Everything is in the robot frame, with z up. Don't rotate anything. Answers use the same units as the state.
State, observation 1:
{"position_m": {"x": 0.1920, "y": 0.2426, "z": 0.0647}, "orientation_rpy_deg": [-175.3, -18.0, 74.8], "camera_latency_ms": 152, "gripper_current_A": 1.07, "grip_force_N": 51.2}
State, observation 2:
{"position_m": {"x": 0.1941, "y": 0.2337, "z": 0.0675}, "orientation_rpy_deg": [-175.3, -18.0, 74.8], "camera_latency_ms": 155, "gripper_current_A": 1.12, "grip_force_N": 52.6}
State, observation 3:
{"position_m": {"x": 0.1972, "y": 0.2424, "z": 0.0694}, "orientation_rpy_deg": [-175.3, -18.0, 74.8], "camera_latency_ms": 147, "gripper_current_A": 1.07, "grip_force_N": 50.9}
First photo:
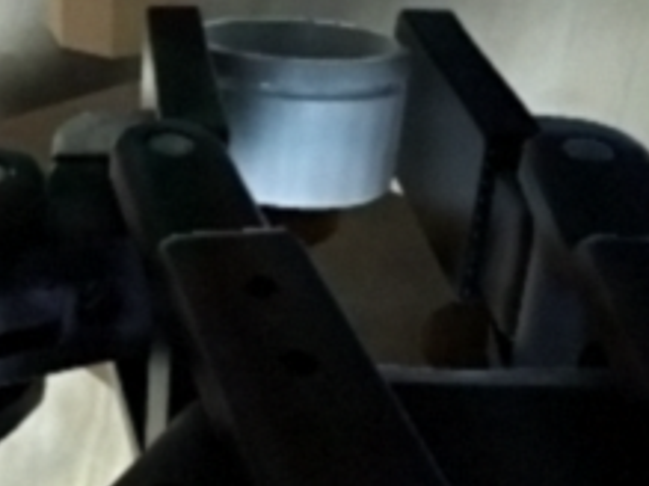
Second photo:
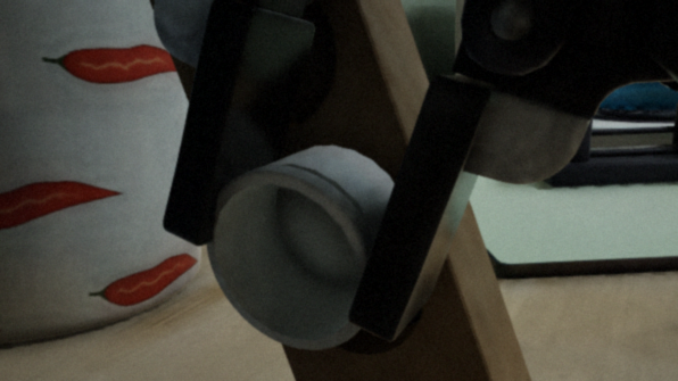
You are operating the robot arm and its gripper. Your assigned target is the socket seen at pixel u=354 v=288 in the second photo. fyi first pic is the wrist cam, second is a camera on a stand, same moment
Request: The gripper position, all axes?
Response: {"x": 0.1972, "y": 0.2424, "z": 0.0694}

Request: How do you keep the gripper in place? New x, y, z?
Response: {"x": 0.1972, "y": 0.2424, "z": 0.0694}
